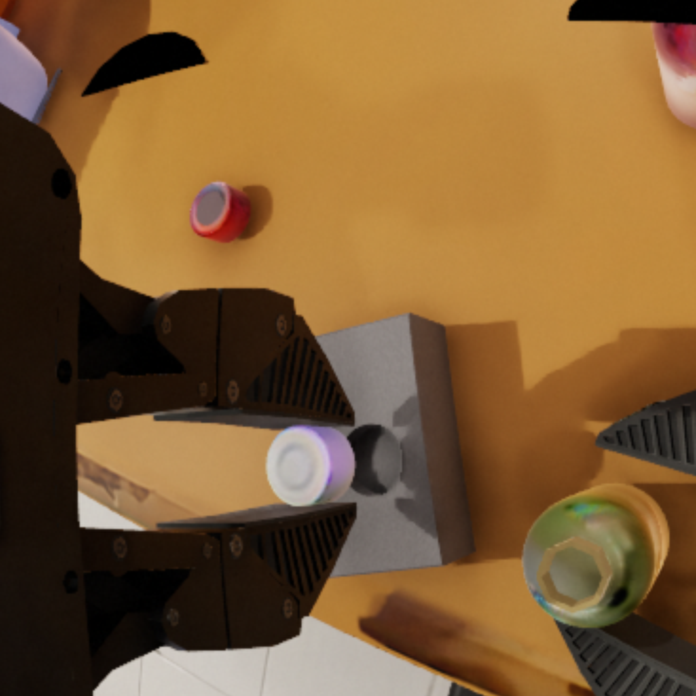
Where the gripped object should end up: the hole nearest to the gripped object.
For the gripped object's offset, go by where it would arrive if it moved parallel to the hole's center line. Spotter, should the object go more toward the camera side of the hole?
Yes
